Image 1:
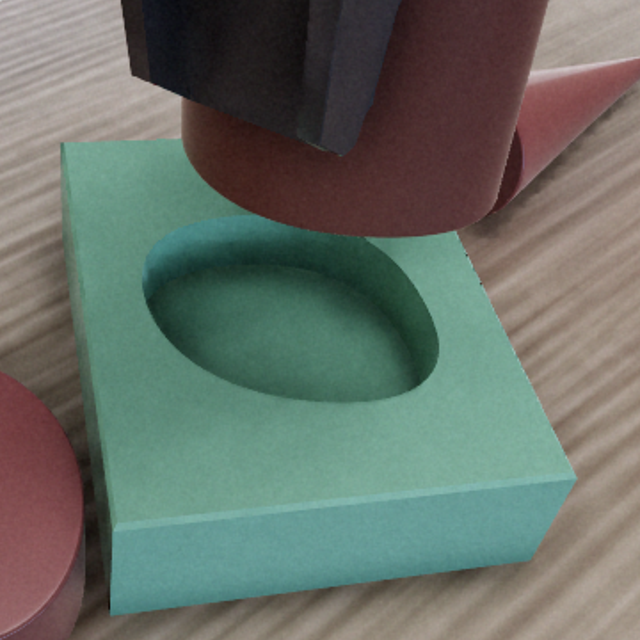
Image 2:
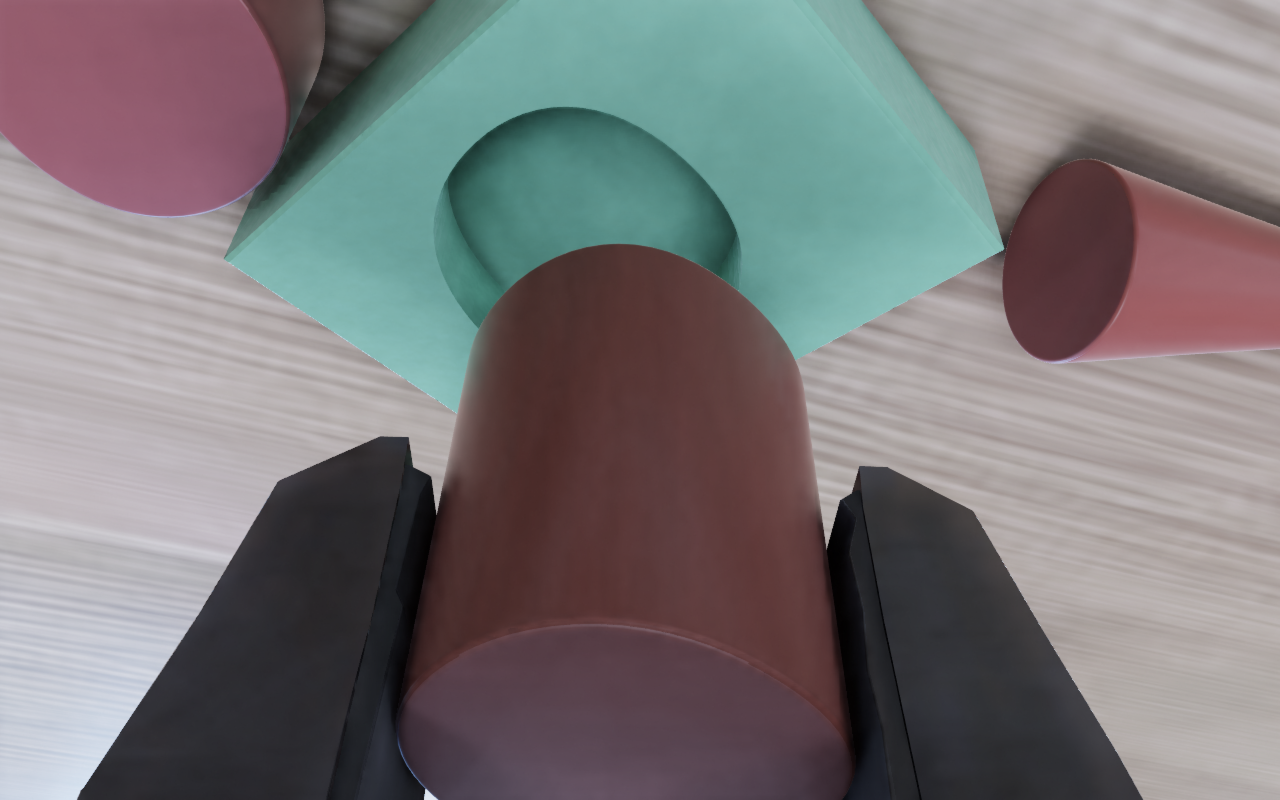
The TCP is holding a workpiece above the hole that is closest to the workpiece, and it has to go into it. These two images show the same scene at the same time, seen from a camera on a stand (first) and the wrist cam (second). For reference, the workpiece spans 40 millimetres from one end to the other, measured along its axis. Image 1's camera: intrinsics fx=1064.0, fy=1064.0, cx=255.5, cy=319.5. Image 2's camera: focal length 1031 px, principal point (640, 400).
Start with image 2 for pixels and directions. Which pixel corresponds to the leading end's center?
(631, 398)
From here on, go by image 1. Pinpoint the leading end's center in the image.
(334, 159)
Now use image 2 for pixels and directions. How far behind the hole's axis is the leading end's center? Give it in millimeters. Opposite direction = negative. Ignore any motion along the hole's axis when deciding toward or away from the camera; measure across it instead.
-1
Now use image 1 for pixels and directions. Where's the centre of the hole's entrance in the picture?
(288, 302)
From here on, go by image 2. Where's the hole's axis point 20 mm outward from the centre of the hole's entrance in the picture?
(570, 393)
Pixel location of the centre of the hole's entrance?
(583, 264)
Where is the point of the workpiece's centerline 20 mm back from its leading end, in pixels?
(622, 558)
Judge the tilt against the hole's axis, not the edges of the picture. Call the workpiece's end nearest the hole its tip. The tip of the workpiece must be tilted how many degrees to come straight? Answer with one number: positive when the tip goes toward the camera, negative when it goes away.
+3°
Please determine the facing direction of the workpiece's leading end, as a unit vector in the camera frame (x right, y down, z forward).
[0.04, -0.71, 0.70]
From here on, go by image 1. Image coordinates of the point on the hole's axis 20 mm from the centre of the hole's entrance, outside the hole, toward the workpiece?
(310, 188)
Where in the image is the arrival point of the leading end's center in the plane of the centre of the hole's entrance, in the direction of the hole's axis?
(309, 275)
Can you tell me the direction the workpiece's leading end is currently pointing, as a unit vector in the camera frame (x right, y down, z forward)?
[-0.06, 0.71, 0.70]
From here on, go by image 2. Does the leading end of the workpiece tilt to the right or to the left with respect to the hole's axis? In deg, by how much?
0 degrees
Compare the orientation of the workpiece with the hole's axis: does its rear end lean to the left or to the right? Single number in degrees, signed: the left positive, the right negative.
0
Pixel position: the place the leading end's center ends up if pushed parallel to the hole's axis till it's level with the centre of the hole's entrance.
(639, 265)
